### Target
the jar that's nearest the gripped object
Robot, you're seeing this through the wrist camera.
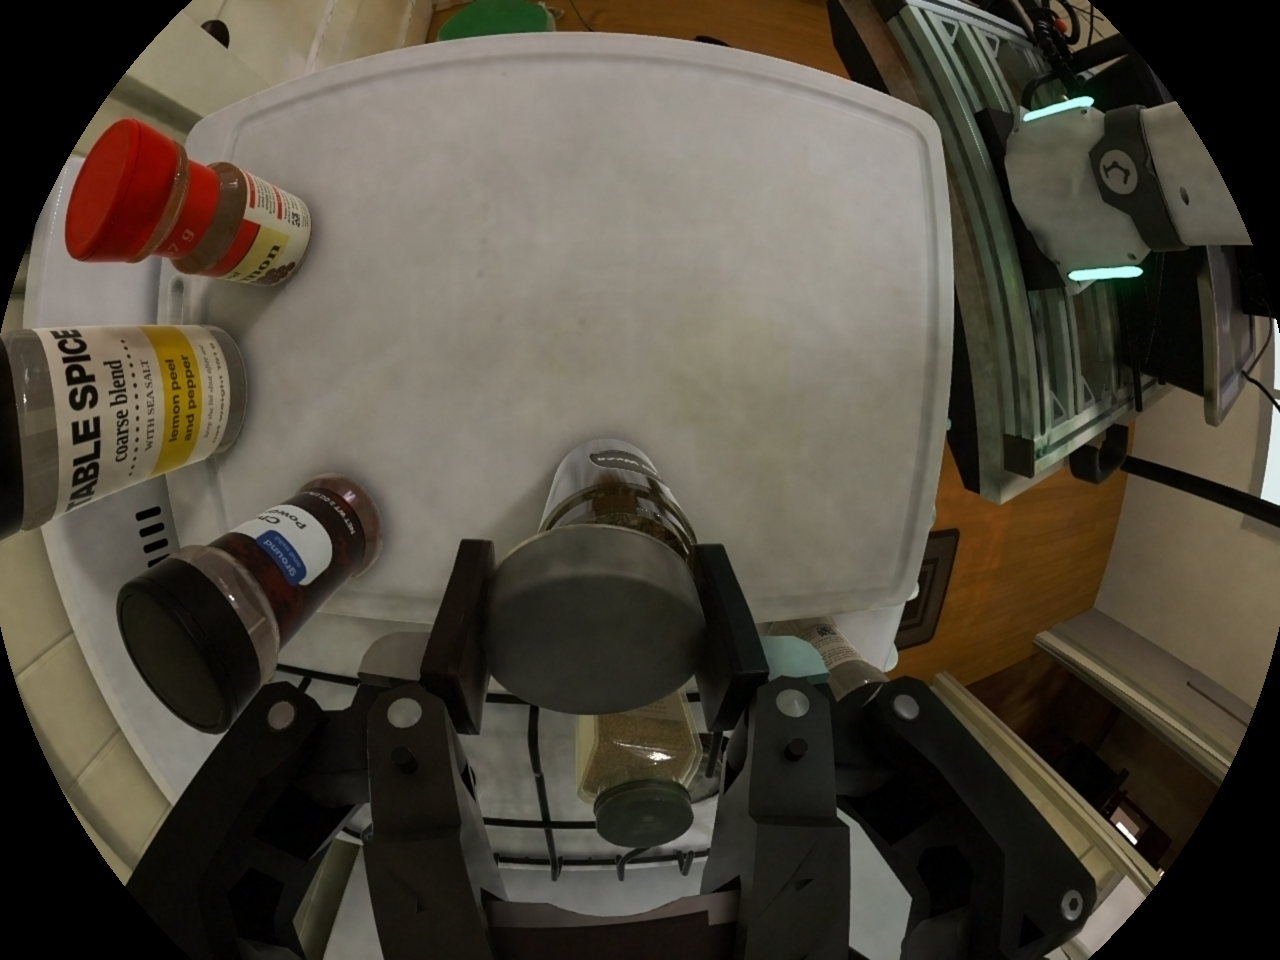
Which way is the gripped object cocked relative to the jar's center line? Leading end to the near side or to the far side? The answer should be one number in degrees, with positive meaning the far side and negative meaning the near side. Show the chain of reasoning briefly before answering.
Leading end at (592, 609)
10 mm back along its center line: (593, 644)
If it were straight, that would be at (592, 634)
The difference has a component of 11.2 px to the far side
At about 4.19 px/mm, that's 11.2 / 4.19 = 2.7 mm
Its back end leans asin(2.7 / 10) = 16° that way, so its leading end points to the near side
Final answer: -16
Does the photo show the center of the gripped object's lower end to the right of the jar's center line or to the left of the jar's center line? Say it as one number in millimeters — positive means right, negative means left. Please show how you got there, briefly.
Leading end at (592, 609), jar at (619, 586)
Gap along the axis ≈ 10.1 mm
Pushed straight on, it lands at (591, 587)
Its miss has a component of 28.3 px left
Scale that way ≈ 4.29 px/mm
Offset = 28.3 / 4.29 = 6.6 mm
Final answer: -6.6
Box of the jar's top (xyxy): [537, 507, 701, 653]
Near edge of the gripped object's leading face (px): (581, 522)
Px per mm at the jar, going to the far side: 3.8
